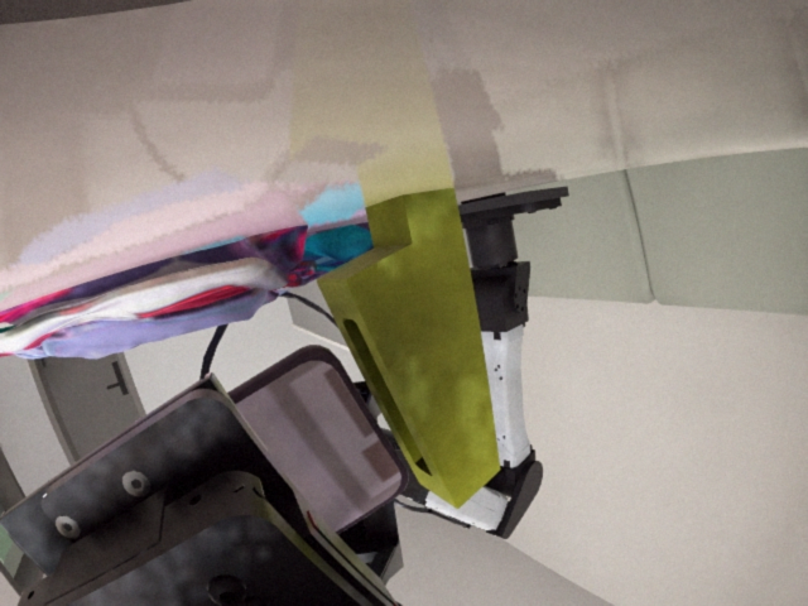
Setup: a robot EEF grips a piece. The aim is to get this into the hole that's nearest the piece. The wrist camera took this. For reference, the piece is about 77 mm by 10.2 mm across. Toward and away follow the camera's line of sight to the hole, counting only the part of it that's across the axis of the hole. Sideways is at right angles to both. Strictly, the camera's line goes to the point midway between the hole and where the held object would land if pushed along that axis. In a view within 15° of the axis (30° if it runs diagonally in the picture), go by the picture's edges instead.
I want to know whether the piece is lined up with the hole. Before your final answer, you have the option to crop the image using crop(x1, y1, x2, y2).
crop(260, 250, 550, 540)
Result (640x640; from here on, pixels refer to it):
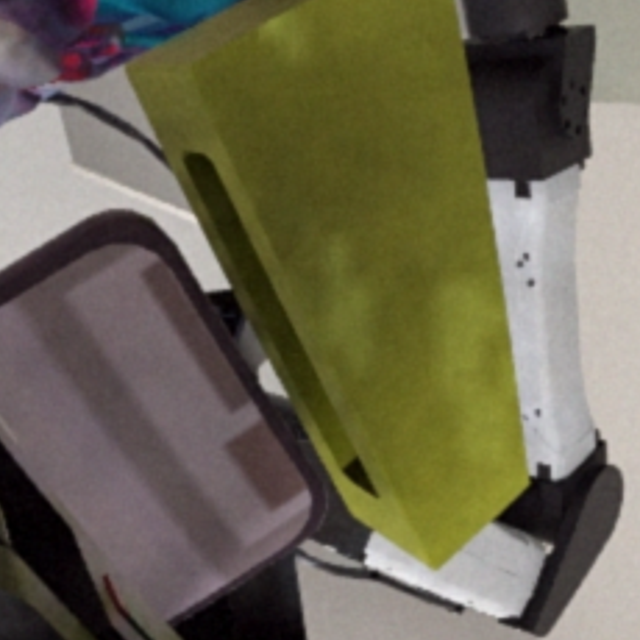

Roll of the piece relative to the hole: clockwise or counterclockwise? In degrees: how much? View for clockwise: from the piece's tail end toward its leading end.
2 degrees counterclockwise

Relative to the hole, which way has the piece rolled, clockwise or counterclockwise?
counterclockwise

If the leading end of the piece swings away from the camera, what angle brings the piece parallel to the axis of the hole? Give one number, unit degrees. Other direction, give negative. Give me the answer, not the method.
+10

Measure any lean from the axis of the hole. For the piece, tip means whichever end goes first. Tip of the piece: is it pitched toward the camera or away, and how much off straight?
Toward, 10°
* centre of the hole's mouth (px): (285, 341)
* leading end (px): (248, 366)
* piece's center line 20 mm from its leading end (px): (155, 426)
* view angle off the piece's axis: 86 degrees
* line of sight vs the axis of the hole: 73 degrees
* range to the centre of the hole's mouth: 16.3 cm
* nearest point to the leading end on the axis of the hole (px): (249, 368)
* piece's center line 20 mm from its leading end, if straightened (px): (158, 429)
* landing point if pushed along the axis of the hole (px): (285, 340)
